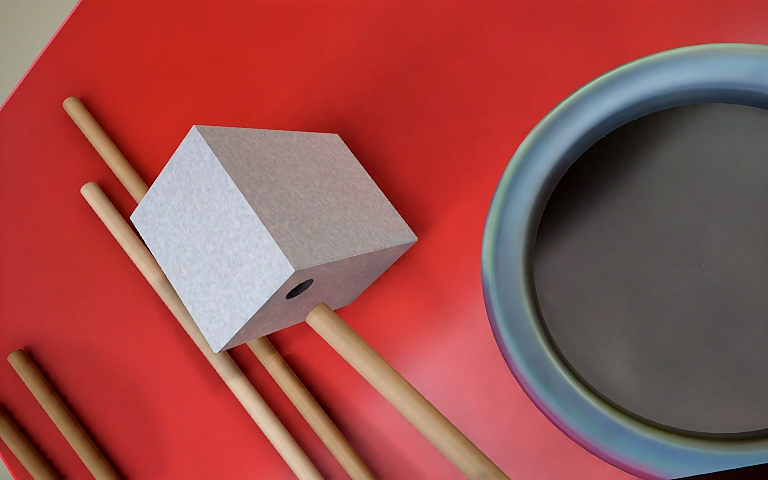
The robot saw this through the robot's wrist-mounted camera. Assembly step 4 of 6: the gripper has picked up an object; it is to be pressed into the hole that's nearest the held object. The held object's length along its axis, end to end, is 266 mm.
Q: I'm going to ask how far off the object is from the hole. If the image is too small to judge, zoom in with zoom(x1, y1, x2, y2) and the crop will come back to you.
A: zoom(270, 260, 430, 420)
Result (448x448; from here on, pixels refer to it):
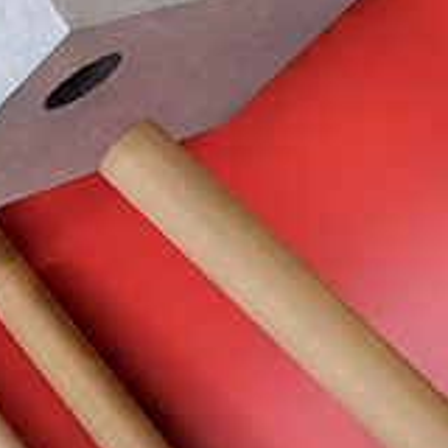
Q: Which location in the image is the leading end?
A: (123, 142)
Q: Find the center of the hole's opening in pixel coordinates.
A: (82, 82)
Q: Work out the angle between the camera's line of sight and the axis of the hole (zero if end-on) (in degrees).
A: 75 deg
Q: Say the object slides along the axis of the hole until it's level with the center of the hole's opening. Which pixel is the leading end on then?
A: (89, 93)
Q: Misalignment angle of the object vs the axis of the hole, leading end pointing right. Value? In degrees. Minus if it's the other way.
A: -11
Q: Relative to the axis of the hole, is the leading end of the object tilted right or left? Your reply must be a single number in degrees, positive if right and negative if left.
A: -11
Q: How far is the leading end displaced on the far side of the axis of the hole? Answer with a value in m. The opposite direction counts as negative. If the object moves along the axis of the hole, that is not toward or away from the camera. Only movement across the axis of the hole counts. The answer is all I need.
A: 0.005
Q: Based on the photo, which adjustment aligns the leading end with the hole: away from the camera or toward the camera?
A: Toward
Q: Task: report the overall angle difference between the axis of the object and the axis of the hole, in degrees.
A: 11 deg
